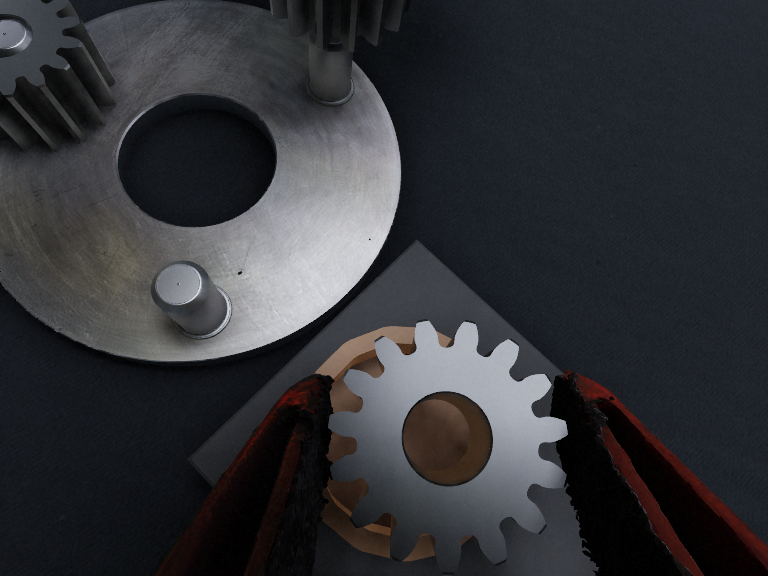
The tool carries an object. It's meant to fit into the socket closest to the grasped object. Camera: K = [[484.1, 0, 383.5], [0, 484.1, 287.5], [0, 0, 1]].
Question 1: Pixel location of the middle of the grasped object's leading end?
(435, 434)
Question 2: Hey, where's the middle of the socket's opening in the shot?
(407, 434)
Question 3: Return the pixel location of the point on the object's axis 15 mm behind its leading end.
(441, 436)
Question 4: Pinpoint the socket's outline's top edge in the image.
(406, 342)
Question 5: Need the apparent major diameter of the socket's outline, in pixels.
195
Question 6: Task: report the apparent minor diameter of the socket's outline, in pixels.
183
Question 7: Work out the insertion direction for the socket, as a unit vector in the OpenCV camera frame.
[-0.12, 0.31, 0.94]
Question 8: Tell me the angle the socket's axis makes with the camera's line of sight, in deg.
10
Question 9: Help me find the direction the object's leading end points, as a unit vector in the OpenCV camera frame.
[0.02, 0.27, 0.96]
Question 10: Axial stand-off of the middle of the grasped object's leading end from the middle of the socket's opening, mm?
Unclear from nearly end-on: about 13 to 27 mm. A side view would help.
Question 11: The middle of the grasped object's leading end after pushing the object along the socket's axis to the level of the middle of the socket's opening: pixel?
(421, 435)
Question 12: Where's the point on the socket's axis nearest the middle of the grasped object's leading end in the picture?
(419, 433)
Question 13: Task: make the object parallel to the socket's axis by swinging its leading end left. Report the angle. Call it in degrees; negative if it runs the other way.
8
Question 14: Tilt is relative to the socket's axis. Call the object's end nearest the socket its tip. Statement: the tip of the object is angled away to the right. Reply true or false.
true
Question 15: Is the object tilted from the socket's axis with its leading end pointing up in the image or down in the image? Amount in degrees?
3° up
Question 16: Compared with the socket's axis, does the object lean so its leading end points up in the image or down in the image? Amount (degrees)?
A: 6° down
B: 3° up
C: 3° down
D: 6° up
B
